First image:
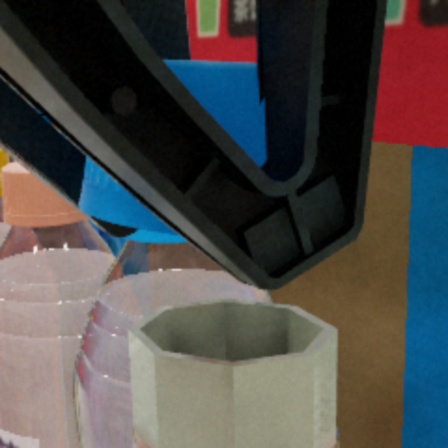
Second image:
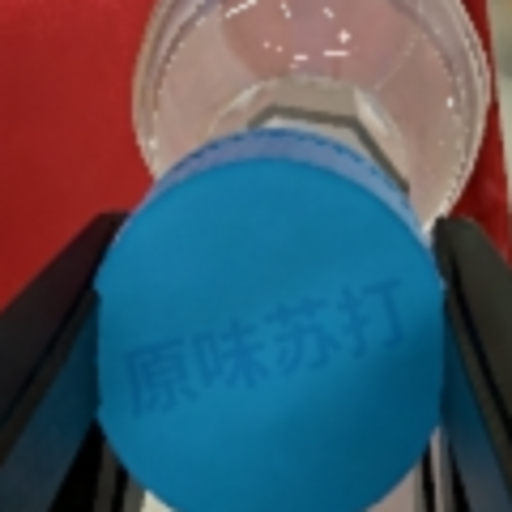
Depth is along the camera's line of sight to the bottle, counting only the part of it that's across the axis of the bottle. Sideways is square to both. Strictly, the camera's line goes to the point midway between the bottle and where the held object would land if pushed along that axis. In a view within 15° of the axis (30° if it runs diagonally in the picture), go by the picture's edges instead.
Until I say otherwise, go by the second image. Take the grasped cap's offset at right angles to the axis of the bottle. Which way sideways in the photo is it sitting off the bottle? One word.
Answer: left
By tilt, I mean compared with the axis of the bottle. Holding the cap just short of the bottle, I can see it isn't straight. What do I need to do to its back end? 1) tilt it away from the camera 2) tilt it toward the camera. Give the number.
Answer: 1
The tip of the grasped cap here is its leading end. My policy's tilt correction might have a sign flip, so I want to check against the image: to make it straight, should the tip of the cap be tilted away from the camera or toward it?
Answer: The tip should be tilted toward the camera.
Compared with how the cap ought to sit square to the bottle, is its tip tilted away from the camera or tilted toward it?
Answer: Away from the camera
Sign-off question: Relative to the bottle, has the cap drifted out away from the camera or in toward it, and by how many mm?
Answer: Out away from the camera, 2.5 mm
